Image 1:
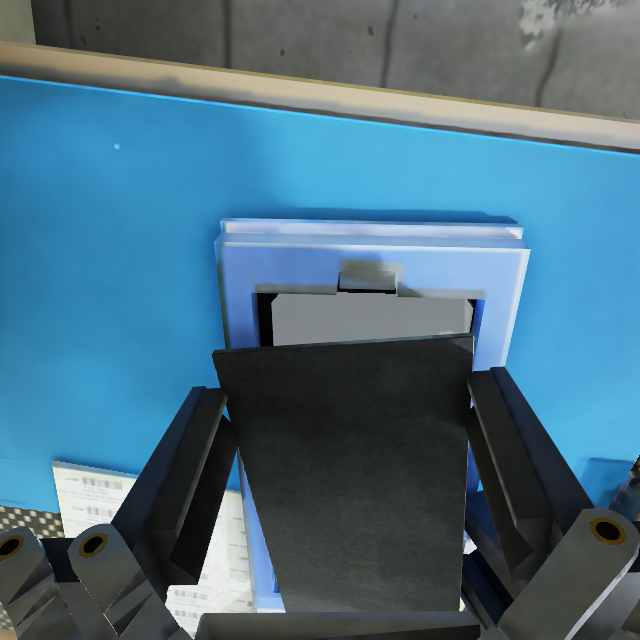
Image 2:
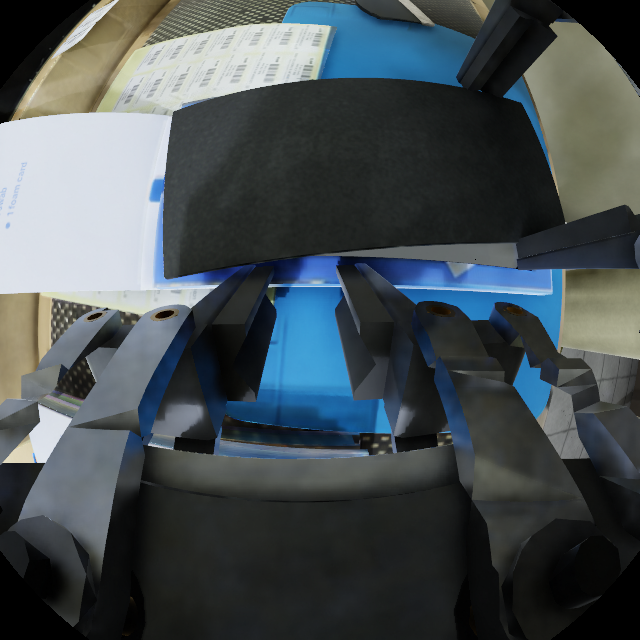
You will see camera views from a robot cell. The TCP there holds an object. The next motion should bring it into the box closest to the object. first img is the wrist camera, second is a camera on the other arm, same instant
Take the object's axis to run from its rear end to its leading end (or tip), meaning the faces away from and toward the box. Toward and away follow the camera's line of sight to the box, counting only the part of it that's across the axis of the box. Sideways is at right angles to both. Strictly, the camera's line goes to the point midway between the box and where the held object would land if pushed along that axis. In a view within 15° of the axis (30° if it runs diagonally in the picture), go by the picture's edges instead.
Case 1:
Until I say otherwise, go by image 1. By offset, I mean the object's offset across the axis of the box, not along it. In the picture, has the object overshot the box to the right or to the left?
It has overshot to the right.
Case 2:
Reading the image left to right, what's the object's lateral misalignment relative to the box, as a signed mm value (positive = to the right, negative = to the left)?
+1 mm
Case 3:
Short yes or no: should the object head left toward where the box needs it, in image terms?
Yes
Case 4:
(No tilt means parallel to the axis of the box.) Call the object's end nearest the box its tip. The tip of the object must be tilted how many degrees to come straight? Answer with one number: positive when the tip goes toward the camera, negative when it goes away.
-3°
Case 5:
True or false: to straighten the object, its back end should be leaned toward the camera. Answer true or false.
true
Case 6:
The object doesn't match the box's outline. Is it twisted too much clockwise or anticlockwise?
anticlockwise
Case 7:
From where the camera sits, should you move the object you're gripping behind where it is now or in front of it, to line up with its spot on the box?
In front
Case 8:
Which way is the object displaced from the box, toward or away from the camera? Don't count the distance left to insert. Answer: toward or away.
away
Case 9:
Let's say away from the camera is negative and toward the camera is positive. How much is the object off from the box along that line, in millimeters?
-4 mm
